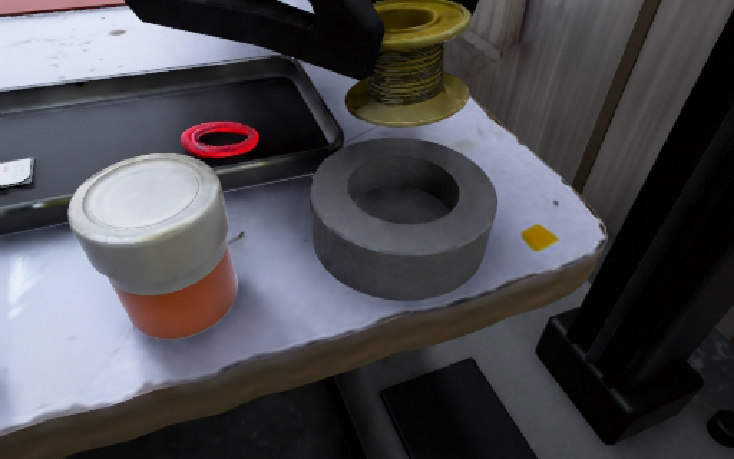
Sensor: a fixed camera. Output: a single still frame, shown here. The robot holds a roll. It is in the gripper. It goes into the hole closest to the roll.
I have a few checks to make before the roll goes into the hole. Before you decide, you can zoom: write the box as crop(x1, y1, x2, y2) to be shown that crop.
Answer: crop(260, 0, 580, 320)
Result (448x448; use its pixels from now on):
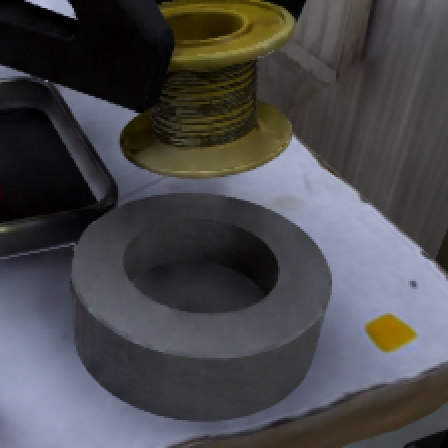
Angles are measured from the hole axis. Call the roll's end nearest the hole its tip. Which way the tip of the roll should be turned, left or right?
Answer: It should be turned to the left.
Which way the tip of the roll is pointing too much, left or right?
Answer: It points too much to the right.
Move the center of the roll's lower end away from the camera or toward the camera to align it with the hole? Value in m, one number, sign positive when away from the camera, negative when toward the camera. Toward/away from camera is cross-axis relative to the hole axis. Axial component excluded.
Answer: -0.0023
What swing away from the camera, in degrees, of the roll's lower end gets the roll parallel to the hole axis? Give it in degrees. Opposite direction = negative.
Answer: 2
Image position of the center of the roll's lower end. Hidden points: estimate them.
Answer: x=204, y=137
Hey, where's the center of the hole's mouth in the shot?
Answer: x=200, y=262
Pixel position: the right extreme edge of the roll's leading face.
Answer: x=292, y=134
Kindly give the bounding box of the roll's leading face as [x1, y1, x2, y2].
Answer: [119, 102, 292, 179]
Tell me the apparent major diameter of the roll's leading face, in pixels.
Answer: 173
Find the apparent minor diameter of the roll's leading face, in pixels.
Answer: 76
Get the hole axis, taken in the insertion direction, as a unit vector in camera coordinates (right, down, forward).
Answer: [-0.03, 0.73, 0.68]
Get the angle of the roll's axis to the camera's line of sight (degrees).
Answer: 64
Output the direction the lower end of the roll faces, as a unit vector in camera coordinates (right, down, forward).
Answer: [0.10, 0.76, 0.64]
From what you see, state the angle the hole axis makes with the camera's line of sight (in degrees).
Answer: 52
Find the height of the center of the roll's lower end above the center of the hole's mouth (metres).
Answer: 0.0271
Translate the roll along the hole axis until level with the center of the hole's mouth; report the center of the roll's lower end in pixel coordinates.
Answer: x=193, y=255
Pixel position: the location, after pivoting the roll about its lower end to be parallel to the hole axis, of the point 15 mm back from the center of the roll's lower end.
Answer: x=212, y=57
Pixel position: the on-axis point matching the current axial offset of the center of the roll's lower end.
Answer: x=213, y=144
